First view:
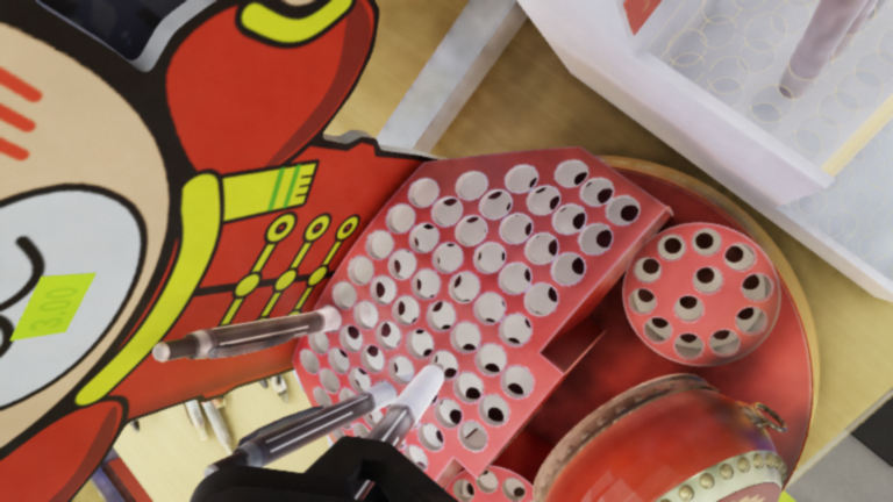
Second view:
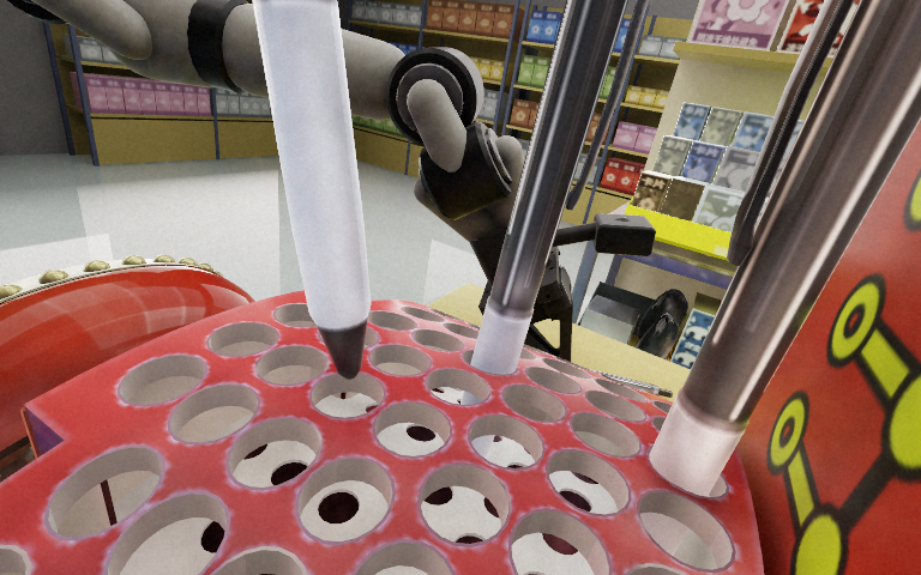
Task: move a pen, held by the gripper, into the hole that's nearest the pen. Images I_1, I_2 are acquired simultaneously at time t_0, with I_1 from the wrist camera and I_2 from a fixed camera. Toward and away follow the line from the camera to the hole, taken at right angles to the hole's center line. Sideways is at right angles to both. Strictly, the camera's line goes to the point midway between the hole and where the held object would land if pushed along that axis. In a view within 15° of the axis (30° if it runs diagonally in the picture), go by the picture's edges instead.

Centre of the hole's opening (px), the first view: x=443, y=365
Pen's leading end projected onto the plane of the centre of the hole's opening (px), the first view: x=443, y=364
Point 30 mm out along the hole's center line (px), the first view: x=413, y=382
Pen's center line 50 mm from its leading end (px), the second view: x=305, y=68
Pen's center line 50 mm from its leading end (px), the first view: x=406, y=410
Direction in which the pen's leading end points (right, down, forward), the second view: [0.03, 0.92, 0.39]
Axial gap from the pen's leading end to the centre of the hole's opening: 4.4 mm
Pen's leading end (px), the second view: x=350, y=375
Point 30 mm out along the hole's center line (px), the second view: x=359, y=242

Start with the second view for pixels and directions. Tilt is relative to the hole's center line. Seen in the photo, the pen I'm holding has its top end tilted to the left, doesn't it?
Yes
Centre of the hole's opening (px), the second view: x=349, y=394
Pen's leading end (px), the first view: x=439, y=366
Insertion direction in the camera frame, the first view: [0.39, -0.04, 0.92]

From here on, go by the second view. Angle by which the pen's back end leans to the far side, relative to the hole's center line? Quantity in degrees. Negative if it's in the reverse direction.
4

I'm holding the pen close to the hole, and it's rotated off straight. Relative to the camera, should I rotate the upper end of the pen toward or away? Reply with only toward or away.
toward
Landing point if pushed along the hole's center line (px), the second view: x=349, y=395
